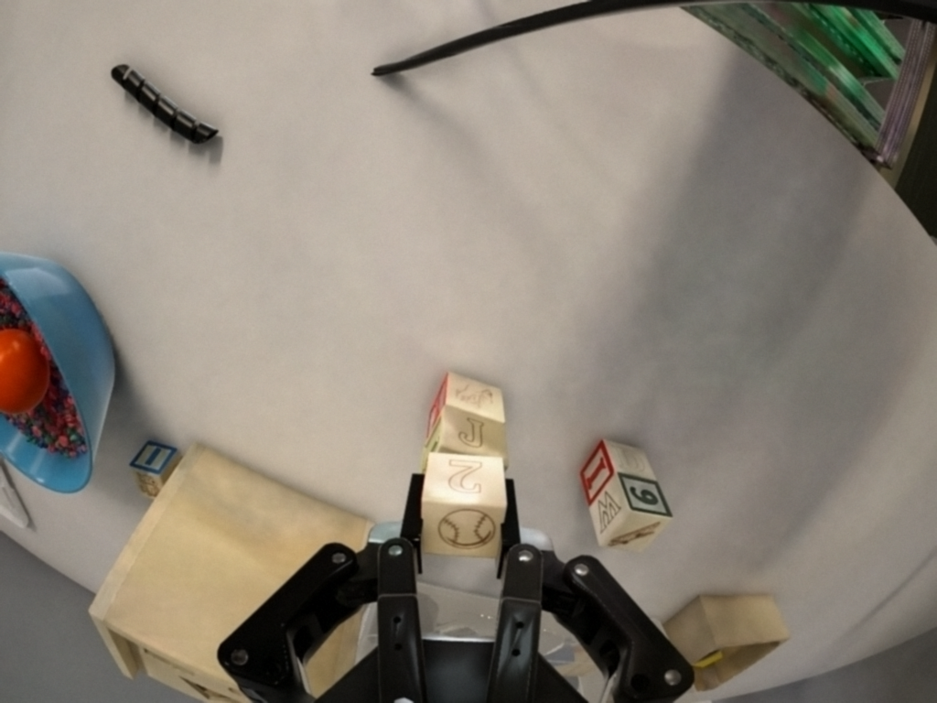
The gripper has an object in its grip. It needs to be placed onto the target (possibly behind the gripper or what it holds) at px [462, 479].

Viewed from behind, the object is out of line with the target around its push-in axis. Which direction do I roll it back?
Clockwise
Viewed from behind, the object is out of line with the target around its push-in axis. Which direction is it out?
Counterclockwise
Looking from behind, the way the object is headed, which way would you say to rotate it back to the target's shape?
Clockwise.
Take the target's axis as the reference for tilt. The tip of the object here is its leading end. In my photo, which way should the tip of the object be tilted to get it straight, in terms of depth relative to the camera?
Toward the camera
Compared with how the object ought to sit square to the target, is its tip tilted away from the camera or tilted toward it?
Away from the camera
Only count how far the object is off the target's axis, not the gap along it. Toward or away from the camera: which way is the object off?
Toward the camera
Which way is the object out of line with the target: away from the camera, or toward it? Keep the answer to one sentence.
It is out of line toward the camera.
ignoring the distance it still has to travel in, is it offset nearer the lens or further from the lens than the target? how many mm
nearer the lens, 2 mm
